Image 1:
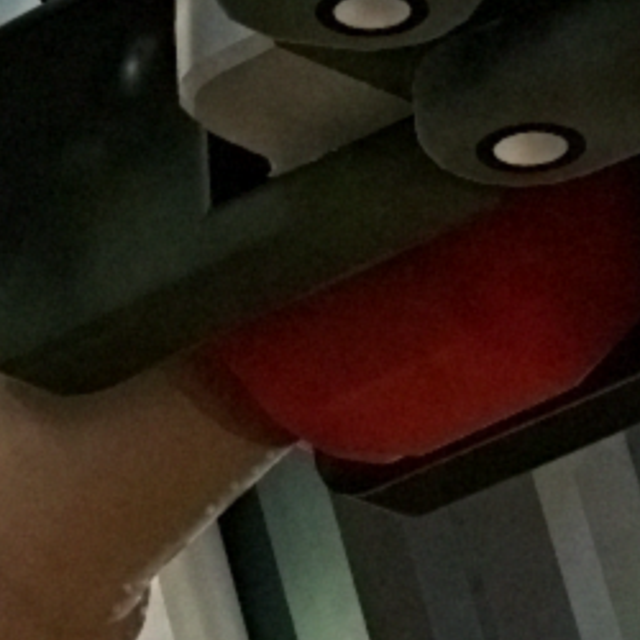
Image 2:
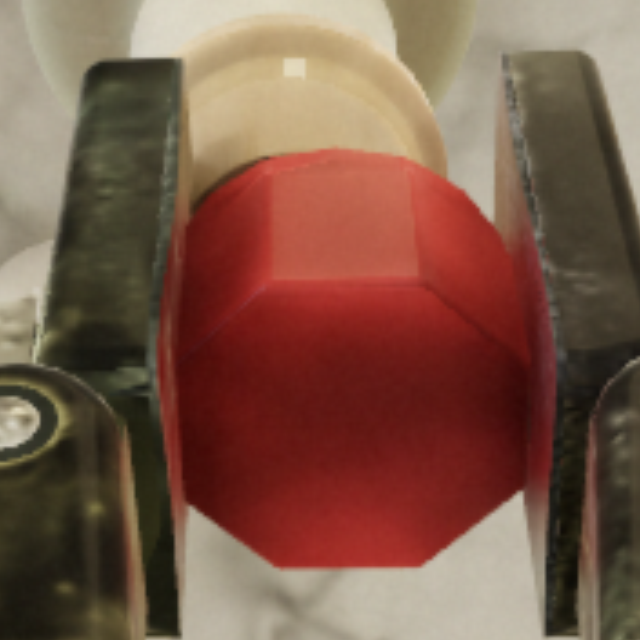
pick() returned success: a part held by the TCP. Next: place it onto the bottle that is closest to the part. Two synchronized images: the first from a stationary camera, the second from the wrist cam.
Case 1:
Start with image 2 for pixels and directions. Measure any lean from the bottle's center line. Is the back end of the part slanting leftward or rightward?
It slants leftward.
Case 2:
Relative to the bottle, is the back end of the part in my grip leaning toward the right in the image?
No
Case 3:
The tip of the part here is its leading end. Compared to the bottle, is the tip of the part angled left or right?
Right.
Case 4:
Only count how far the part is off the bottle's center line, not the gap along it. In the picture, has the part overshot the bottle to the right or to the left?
It has overshot to the right.
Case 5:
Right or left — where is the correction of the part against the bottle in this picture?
Left
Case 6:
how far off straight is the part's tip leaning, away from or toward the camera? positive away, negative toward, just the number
-13.0°
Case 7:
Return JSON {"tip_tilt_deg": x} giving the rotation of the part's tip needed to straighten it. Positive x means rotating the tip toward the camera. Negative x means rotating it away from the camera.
{"tip_tilt_deg": -13.0}
